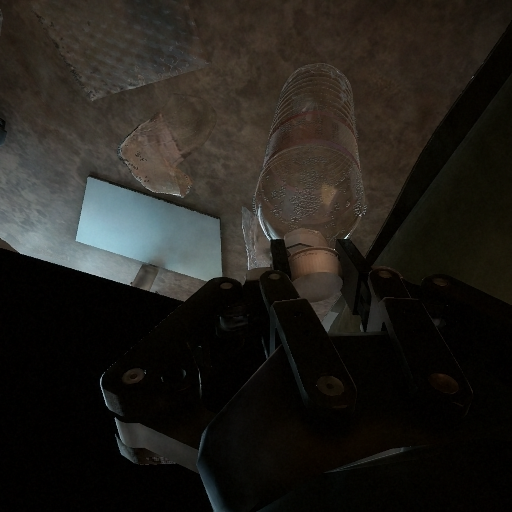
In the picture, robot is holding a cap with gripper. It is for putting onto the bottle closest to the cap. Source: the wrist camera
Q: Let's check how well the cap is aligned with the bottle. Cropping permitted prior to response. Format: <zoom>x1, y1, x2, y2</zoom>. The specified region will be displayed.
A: <zoom>270, 210, 390, 330</zoom>
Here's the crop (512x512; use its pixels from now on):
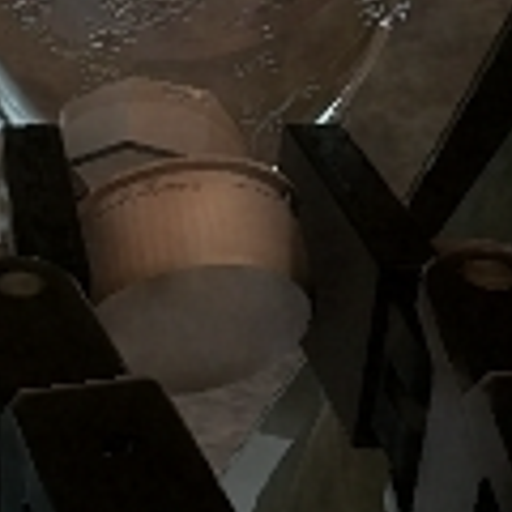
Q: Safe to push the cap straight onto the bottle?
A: Not yet. Tilt the cap's tail end 14° left and 4° towards the camera, pivoting on its leading end. Shift the cap 4.4 mm left and 2.9 mm away from the camera. Then slide it straight on.
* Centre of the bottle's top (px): (137, 212)
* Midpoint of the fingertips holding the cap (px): (164, 201)
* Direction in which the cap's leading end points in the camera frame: [-0.09, -0.78, 0.62]
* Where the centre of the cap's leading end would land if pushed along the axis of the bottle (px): (175, 199)
